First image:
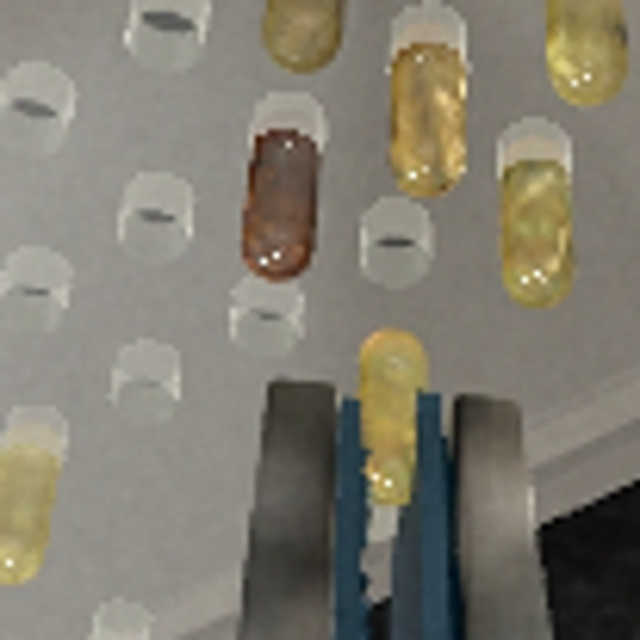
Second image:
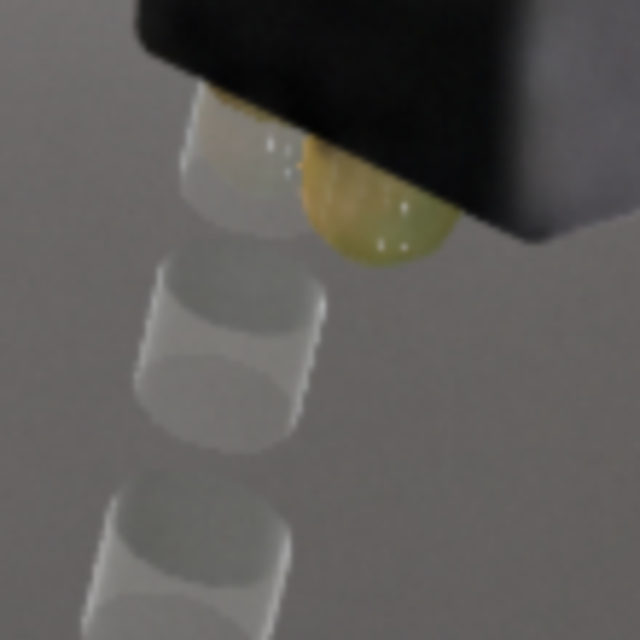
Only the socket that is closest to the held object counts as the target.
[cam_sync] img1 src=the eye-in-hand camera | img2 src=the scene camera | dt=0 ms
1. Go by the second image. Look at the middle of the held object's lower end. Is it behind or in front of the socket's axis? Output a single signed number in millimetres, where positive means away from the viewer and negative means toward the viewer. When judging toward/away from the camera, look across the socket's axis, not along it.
-3.0
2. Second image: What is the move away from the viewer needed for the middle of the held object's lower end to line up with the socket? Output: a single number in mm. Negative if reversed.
3.0
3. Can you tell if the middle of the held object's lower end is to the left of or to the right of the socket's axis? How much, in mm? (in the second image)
4.1 mm right
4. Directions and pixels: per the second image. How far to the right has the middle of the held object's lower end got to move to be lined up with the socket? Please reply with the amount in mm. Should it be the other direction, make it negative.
-4.1
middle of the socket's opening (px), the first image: [395, 262]
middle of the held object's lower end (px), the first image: [393, 338]
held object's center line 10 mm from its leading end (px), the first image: [391, 417]
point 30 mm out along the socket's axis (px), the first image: [387, 512]
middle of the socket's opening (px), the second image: [242, 285]
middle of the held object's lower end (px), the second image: [366, 253]
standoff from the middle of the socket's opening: 4.7 mm
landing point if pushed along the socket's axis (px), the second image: [339, 357]
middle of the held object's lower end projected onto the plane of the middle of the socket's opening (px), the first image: [394, 302]
